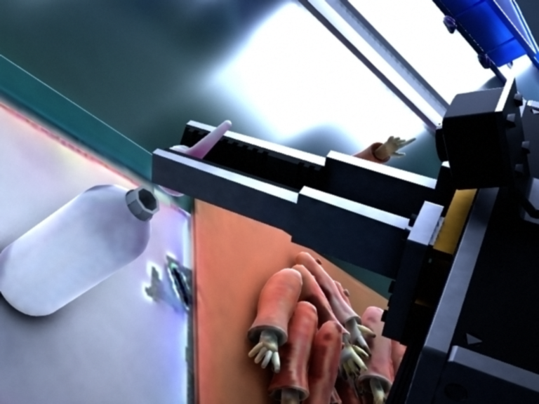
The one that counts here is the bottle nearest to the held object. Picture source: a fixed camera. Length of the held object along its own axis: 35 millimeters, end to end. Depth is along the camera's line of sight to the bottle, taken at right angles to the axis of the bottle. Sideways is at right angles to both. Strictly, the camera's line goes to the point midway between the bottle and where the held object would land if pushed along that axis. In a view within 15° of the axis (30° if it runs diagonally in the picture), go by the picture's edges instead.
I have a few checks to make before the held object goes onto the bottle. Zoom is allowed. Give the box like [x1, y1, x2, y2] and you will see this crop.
[140, 100, 310, 270]
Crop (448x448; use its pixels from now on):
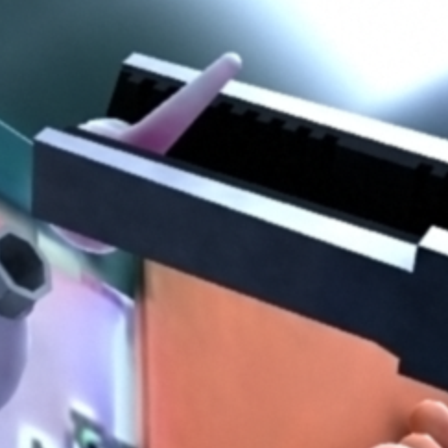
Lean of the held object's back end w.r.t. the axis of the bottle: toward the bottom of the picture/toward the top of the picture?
Up
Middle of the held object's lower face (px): [77, 207]
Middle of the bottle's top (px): [20, 262]
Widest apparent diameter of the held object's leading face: 117 px
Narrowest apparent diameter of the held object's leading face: 65 px
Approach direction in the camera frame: [-0.75, 0.47, 0.47]
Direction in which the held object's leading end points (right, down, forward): [-0.67, 0.55, 0.50]
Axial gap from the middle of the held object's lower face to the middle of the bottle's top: 13.2 mm
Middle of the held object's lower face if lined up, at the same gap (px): [83, 218]
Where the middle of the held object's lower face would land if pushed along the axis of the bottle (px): [15, 251]
